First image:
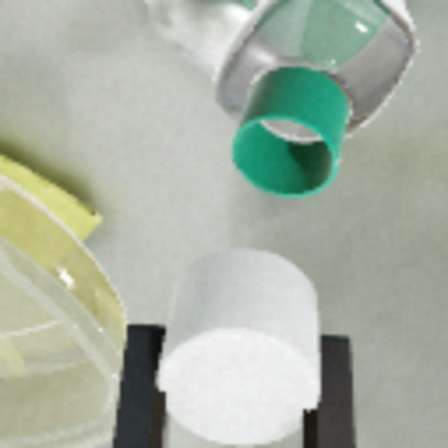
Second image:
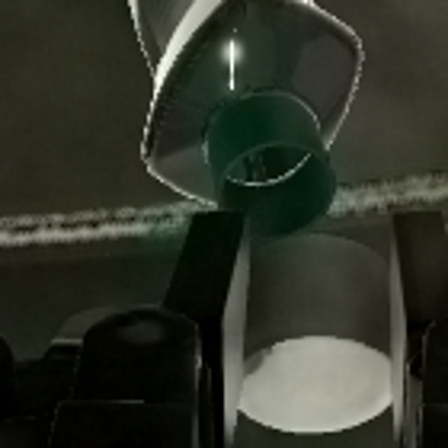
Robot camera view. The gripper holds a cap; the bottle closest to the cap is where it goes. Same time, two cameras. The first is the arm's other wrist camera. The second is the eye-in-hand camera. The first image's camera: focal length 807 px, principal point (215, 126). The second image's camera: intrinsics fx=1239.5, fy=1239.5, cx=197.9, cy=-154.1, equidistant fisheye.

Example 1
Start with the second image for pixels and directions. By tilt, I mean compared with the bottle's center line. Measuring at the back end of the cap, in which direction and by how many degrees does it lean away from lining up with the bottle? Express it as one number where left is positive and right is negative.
+11°
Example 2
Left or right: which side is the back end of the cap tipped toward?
Left
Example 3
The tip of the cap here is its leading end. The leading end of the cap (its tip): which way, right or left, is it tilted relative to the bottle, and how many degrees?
Right, 11°
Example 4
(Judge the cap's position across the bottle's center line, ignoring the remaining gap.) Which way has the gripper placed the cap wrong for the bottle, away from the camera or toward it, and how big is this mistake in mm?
Toward the camera, 4.2 mm.
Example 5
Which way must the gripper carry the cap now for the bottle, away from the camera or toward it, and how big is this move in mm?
Away from the camera, 4.2 mm.
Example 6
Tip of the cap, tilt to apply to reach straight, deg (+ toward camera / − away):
-9°
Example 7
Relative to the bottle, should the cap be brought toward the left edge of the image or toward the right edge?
It should be brought toward the left edge.
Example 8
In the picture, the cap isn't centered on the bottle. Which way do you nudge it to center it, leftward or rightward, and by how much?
Leftward, 1.1 mm
